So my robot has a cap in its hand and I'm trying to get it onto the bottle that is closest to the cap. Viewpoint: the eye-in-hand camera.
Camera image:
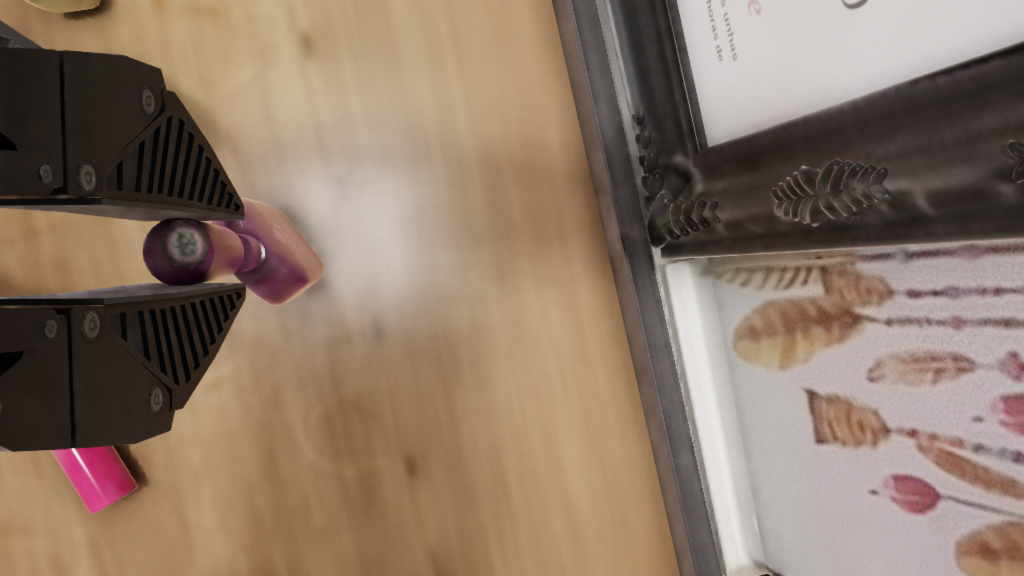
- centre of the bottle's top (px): (234, 253)
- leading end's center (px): (218, 252)
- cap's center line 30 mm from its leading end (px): (178, 252)
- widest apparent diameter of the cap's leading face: 54 px
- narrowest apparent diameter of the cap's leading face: 53 px
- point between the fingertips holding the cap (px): (192, 252)
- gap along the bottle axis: 8.6 mm
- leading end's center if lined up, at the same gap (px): (224, 253)
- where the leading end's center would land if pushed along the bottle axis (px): (227, 252)

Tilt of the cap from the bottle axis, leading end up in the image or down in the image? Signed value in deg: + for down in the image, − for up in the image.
1.1

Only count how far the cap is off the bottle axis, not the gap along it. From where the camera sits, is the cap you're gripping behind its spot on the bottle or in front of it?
Behind

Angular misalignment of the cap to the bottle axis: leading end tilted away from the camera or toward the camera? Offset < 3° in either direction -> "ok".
ok
